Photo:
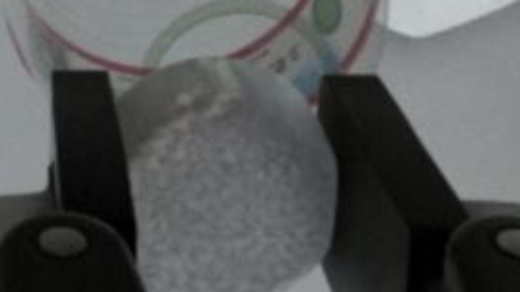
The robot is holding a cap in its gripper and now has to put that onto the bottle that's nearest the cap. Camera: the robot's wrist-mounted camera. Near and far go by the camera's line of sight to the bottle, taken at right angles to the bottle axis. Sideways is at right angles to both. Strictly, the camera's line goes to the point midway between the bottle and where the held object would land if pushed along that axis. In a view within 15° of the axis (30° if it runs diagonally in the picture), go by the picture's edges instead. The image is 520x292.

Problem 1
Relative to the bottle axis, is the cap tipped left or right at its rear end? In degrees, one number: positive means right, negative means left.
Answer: 1
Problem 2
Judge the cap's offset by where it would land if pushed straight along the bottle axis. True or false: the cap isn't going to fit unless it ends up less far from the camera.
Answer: False
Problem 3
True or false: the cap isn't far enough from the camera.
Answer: True
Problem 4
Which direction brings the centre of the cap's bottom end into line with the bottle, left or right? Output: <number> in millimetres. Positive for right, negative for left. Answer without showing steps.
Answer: 6.6
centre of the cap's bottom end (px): (207, 164)
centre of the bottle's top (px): (251, 129)
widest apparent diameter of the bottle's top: 176 px
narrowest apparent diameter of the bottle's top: 156 px
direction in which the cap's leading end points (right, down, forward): [-0.01, -0.27, 0.96]
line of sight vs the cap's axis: 28 degrees
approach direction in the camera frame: [-0.01, -0.28, 0.96]
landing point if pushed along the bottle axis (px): (196, 126)
